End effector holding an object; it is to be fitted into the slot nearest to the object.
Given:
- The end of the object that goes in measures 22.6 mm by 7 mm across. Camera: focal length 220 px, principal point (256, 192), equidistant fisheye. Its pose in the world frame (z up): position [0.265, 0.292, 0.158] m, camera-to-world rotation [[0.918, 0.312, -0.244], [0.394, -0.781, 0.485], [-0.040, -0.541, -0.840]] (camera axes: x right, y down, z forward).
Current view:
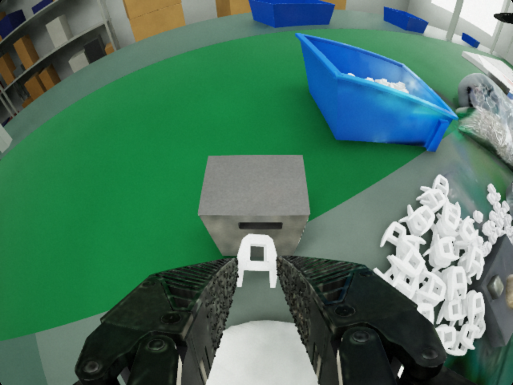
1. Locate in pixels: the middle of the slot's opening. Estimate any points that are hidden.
(260, 225)

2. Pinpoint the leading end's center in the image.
(257, 235)

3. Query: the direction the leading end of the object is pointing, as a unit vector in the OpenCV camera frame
[0.01, -0.90, 0.43]

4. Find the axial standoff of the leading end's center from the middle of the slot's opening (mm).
4.5 mm

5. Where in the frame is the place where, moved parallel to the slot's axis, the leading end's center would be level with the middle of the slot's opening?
(257, 228)

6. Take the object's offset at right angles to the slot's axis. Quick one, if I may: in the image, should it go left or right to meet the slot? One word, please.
right

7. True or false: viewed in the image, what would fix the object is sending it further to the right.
True

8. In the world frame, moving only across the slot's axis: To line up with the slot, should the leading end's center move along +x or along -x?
+x

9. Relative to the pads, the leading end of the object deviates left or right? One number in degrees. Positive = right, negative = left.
3

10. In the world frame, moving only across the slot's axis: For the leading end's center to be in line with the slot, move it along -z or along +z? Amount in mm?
+z, 3.7 mm

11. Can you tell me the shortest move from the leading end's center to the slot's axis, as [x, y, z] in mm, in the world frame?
[1.6, 0.7, 3.7]

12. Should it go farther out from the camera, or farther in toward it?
Farther in toward the camera, 3.8 mm.

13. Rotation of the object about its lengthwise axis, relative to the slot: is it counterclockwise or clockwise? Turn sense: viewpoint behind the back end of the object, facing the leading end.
clockwise

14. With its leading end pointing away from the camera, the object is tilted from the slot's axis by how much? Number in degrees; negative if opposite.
-7

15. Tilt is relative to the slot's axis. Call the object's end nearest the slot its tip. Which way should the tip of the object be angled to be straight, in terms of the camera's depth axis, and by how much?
Away from the camera, 7°

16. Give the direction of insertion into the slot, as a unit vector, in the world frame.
[-0.38, 0.93, 0.00]

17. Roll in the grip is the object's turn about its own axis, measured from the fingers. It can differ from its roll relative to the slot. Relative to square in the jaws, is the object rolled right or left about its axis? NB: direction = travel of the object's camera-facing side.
right
